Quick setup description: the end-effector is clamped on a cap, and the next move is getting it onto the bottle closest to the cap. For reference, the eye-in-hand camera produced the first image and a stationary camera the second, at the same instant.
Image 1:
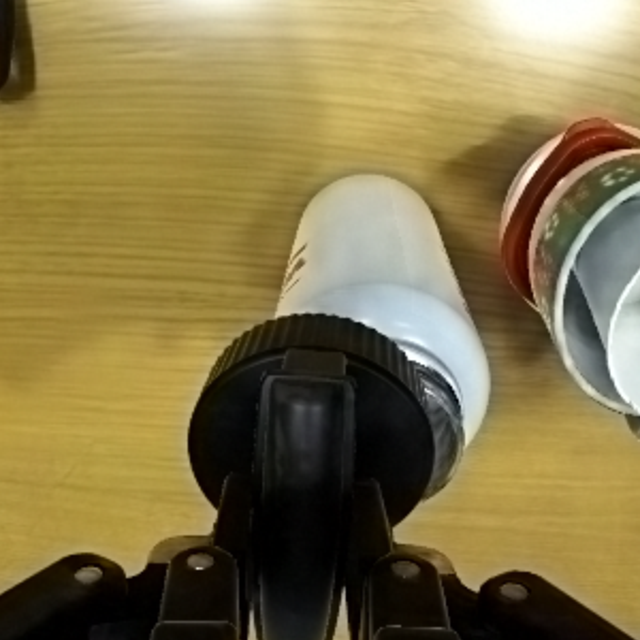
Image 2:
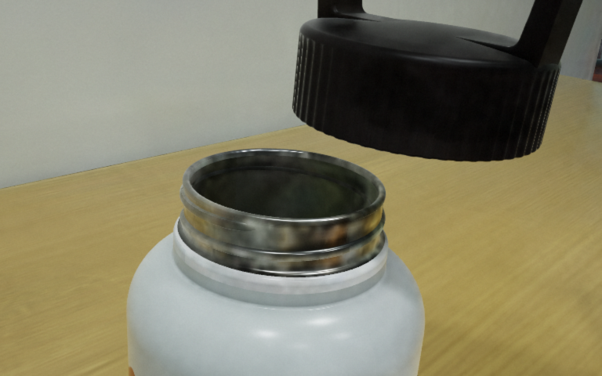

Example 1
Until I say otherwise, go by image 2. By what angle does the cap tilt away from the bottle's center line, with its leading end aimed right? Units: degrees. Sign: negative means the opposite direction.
-1
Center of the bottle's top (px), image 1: (380, 450)
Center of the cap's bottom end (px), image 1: (315, 416)
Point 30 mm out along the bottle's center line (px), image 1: (382, 507)
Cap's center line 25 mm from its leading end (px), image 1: (309, 466)
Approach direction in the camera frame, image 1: [0.07, -0.57, 0.82]
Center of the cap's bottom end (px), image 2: (413, 121)
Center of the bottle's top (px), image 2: (285, 178)
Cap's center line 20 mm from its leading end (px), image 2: (426, 48)
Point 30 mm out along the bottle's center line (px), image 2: (293, 75)
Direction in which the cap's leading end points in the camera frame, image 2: [-0.10, 0.93, 0.37]
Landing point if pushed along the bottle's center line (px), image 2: (403, 188)
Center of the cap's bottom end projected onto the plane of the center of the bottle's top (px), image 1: (318, 382)
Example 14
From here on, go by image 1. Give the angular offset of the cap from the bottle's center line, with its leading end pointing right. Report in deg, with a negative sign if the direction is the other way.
0
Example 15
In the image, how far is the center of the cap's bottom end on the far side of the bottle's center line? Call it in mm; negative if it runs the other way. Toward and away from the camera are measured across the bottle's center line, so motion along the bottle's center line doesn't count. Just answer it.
-26.9
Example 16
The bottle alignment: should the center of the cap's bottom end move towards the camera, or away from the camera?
Away
